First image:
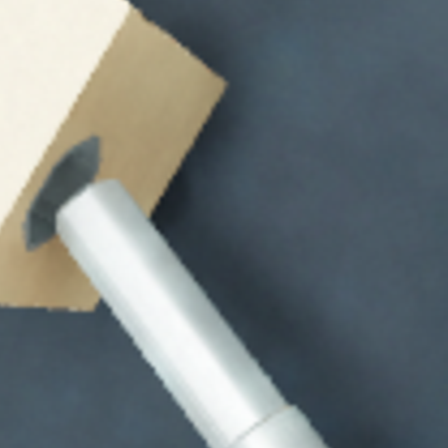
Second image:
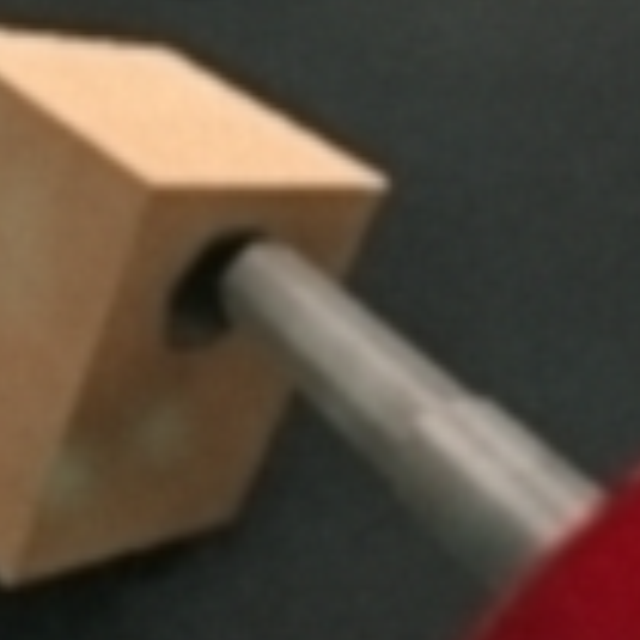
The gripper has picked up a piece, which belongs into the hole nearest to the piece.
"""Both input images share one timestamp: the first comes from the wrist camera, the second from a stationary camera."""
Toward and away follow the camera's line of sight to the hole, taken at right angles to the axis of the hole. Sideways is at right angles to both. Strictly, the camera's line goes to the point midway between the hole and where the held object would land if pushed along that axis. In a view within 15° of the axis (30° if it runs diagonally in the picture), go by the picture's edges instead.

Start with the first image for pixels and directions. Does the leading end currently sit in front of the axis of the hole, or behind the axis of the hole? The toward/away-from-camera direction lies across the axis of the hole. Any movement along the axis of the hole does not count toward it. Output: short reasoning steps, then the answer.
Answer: The first image: leading end at [84, 200], hole at [63, 192]
The second image: leading end at [257, 281], hole at [217, 289]
Let g be the gap along the axis, d the offset away from the first image's camera, and s the offset downward in the first image
s ≈ -0.6 mm
In the first image it looks 2.9 mm out along the axis: 0.94 g + 0.33 d = 2.9
In the second image it looks -3.6 mm across the axis (down is positive): 0.93 d + 0.36 s = -3.6
Solving: g = 4.4 mm, d = -3.6 mm
So: in front

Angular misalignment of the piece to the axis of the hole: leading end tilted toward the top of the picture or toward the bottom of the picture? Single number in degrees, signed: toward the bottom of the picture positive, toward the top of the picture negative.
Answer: -20

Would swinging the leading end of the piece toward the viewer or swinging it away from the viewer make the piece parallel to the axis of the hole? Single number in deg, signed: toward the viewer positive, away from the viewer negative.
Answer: 3

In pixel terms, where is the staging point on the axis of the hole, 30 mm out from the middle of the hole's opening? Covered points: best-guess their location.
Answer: [249, 308]

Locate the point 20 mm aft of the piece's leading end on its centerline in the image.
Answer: [171, 319]

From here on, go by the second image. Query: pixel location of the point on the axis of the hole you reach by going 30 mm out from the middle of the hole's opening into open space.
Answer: [407, 432]

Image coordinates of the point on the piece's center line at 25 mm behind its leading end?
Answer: [371, 385]

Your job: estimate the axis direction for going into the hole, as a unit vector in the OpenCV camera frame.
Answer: [-0.61, -0.52, 0.60]

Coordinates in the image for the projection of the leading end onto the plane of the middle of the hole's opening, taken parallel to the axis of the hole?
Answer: [232, 263]

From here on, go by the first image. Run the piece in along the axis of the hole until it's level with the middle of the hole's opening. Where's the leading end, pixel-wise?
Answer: [57, 184]

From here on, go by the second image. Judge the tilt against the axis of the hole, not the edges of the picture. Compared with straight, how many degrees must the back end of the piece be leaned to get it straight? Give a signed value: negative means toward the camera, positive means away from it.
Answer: +20°

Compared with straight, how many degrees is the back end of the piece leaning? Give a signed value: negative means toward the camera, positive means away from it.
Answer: -20°
